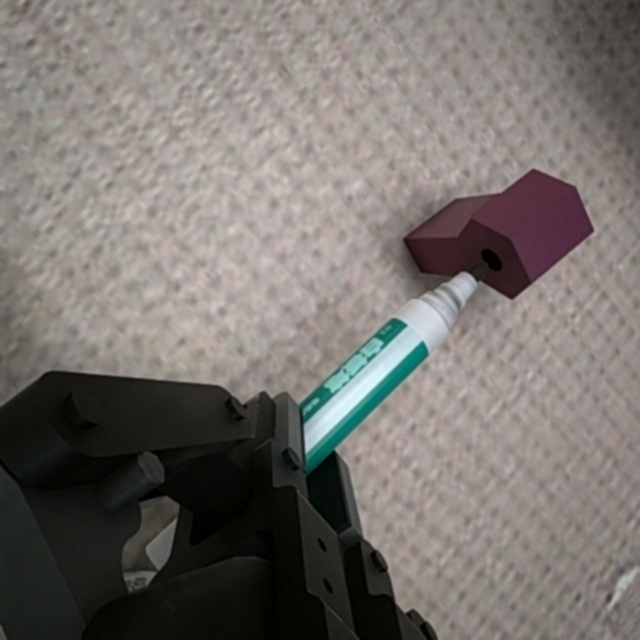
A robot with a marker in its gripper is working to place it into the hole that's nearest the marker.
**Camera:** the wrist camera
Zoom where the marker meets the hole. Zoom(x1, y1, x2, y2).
zoom(420, 220, 520, 320)
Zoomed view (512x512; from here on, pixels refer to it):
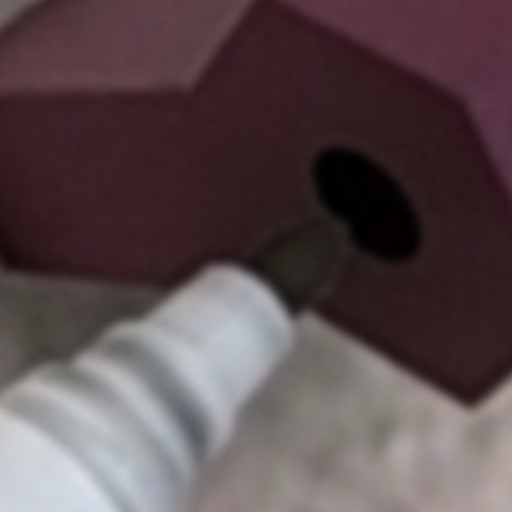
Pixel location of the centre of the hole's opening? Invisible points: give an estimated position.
(366, 205)
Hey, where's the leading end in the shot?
(337, 224)
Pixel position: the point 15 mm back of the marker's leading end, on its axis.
(175, 379)
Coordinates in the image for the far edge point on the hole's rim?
(338, 227)
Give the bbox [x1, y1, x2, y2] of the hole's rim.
[313, 146, 420, 262]
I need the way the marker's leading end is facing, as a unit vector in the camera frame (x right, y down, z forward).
[0.72, -0.64, 0.27]
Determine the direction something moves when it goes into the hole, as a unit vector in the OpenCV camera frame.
[0.77, -0.59, 0.26]
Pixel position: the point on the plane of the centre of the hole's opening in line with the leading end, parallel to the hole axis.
(367, 199)
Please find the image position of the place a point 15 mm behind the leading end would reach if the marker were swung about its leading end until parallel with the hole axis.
(162, 365)
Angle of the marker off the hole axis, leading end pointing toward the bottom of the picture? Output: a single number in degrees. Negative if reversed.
-4.4
